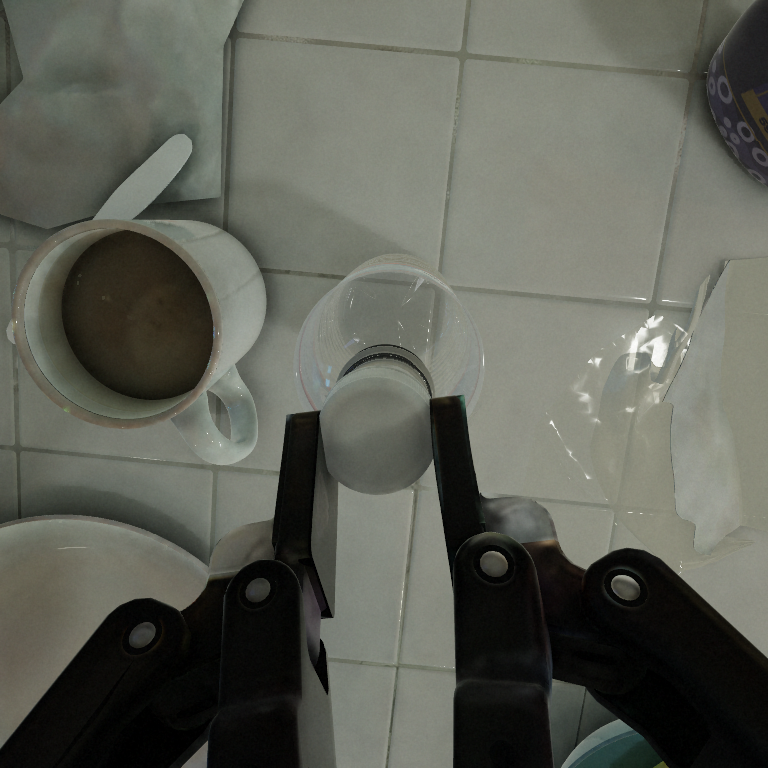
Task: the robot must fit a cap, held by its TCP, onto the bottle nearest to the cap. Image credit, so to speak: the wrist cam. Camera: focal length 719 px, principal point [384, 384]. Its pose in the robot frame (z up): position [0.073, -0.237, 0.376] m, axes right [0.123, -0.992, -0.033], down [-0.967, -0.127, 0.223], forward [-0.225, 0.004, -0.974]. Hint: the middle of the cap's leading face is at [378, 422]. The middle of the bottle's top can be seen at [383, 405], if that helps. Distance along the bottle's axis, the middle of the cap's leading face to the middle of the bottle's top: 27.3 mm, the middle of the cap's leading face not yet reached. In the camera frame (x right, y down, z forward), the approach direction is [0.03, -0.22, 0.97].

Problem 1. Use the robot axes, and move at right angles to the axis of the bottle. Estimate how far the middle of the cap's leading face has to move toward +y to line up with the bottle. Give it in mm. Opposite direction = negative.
-0.5
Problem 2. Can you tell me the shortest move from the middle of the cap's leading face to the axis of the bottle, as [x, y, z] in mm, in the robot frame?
[-3.1, -0.5, 0.0]
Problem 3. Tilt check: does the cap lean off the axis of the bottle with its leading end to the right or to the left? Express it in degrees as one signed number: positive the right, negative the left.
0
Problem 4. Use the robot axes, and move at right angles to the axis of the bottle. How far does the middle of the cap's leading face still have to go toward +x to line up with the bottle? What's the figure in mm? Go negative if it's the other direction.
-3.1
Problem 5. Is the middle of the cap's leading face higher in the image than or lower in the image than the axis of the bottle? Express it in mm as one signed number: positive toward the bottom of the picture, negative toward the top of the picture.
-3.1
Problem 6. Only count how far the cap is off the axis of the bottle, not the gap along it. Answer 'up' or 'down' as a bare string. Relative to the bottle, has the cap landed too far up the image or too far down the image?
up
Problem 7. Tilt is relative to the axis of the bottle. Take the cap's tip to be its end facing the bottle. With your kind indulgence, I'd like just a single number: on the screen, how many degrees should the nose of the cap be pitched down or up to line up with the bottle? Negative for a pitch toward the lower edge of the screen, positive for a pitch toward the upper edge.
+2°
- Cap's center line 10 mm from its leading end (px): [376, 434]
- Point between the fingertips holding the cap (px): [379, 436]
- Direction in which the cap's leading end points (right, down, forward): [0.03, -0.19, 0.98]
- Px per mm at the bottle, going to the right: 3.9
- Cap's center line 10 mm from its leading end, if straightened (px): [376, 436]
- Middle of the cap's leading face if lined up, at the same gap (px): [379, 436]
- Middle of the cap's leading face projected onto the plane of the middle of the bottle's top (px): [382, 393]
